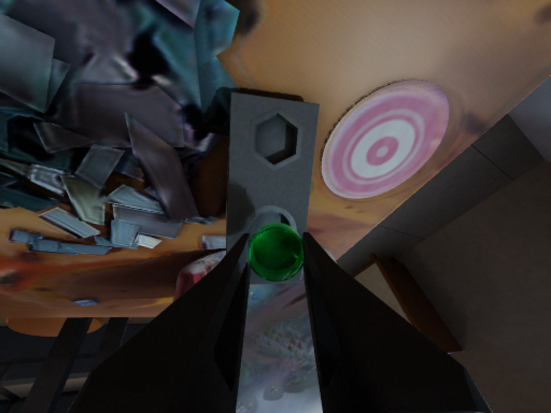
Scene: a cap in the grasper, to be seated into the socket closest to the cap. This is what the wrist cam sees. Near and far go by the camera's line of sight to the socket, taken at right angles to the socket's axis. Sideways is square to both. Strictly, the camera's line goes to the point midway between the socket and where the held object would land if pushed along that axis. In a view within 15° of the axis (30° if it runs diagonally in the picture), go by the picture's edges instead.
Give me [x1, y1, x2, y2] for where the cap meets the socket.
[220, 190, 330, 300]
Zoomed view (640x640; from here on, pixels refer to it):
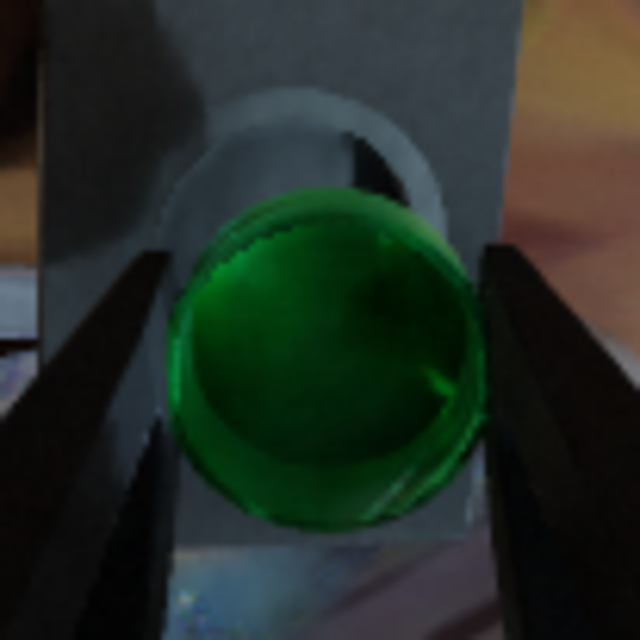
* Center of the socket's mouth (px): x=287, y=250
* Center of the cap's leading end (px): x=328, y=332
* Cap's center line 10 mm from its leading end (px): x=328, y=373
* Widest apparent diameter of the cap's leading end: 301 px
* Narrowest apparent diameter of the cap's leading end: 288 px
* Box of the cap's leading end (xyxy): [177, 184, 478, 473]
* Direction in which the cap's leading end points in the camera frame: [0.00, -0.16, 0.99]
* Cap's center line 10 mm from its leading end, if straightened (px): x=349, y=377
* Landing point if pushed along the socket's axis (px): x=291, y=252
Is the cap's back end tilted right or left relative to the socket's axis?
Left
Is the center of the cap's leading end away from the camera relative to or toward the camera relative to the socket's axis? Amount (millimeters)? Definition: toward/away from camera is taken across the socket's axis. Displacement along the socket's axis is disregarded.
0 mm
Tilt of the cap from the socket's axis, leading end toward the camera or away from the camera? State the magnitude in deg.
Away, 6.8 degrees
